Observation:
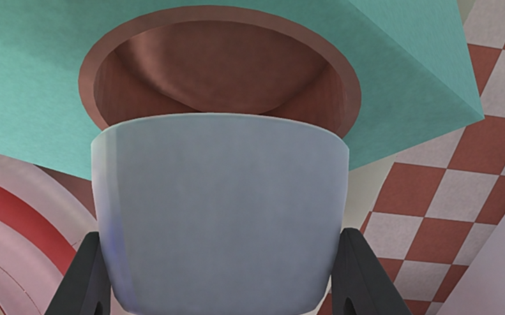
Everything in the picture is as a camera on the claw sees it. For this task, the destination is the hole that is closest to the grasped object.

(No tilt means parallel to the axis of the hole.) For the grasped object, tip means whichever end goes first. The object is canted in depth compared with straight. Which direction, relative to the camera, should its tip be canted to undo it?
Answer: Away from the camera
